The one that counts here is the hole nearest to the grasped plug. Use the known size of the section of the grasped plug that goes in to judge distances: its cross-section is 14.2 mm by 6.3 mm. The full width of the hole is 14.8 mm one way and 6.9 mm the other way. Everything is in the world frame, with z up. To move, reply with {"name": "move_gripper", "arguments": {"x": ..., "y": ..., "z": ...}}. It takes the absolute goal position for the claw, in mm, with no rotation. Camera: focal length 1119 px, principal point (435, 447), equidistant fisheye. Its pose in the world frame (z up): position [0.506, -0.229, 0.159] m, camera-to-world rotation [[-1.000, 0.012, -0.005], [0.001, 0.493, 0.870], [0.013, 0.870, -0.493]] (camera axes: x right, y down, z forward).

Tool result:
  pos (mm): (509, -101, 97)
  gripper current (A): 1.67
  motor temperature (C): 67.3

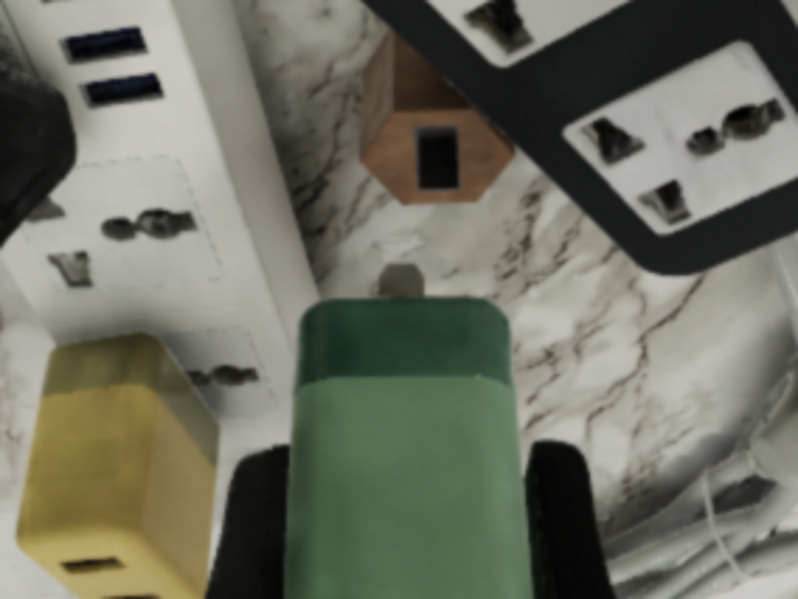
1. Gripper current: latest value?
1.67 A
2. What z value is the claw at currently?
97 mm
